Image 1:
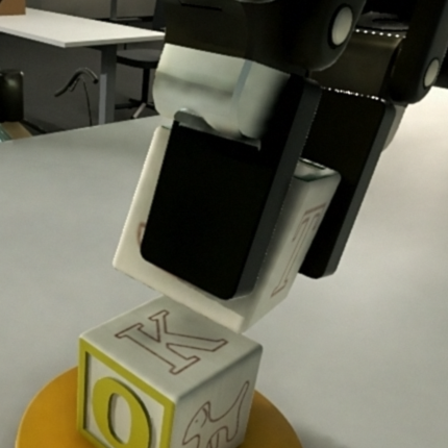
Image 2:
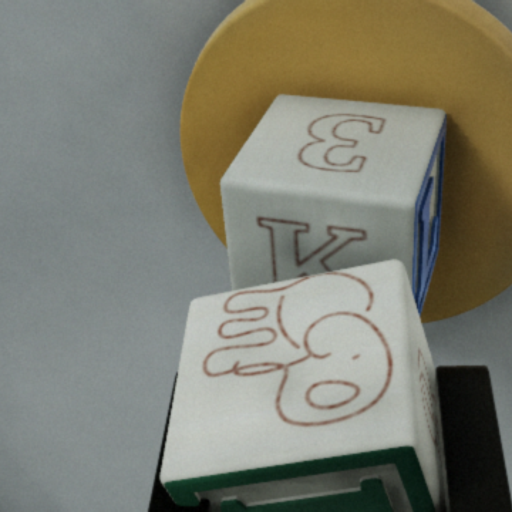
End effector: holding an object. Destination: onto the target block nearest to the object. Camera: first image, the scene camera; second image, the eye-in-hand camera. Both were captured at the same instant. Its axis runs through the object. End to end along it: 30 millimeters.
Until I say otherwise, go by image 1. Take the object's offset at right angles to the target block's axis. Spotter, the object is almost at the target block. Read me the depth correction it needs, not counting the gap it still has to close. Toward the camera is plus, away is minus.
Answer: +1.9 mm
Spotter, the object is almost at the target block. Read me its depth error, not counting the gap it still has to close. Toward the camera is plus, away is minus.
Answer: -1.9 mm
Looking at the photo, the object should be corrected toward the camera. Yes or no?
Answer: Yes
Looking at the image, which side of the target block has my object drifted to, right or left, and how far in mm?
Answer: Right, 5.0 mm
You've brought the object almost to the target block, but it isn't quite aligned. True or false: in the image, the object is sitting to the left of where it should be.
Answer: False
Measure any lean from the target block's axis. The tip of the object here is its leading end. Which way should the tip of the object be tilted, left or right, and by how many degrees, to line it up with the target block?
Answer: Right, 13 degrees
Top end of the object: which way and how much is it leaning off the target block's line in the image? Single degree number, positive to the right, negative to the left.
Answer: 13°
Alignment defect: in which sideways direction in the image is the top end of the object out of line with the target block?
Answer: Right
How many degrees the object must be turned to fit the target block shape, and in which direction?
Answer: 13° clockwise
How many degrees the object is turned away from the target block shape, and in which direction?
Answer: 13° counterclockwise
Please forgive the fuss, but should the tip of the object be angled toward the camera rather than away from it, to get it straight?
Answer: No
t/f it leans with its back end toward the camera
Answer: false
